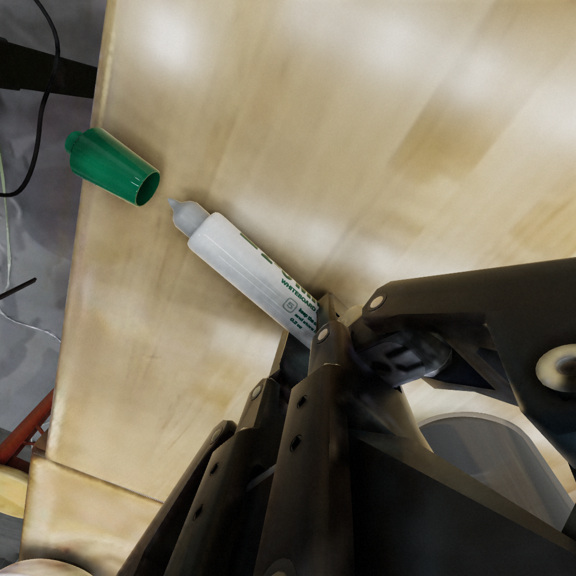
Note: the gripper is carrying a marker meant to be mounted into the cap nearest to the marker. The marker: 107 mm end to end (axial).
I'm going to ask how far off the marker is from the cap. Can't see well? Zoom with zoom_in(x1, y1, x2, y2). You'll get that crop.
zoom_in(120, 110, 330, 320)
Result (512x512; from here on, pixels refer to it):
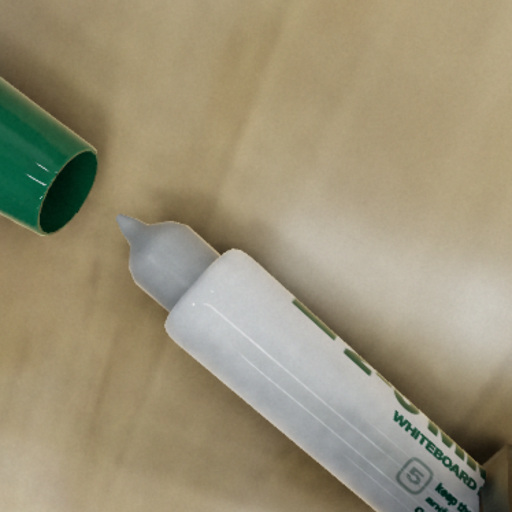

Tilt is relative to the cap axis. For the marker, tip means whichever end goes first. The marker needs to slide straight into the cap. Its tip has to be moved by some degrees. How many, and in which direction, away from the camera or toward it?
3 degrees, away from the camera.

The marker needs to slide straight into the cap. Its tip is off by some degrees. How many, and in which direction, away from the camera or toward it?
3 degrees, toward the camera.
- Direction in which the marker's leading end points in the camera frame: [-0.72, -0.64, -0.25]
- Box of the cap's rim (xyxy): [39, 151, 97, 233]
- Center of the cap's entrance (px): (69, 192)
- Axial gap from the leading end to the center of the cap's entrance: 7.3 mm
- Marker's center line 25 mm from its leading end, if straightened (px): (263, 309)
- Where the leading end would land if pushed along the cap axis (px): (72, 187)
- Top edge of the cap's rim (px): (93, 152)
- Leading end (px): (118, 216)
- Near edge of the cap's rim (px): (52, 182)
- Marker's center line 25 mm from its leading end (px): (248, 330)

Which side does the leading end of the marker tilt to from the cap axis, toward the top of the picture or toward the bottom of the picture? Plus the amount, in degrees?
Up, 9°

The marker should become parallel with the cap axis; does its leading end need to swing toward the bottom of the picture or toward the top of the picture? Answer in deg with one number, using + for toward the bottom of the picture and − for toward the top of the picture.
9
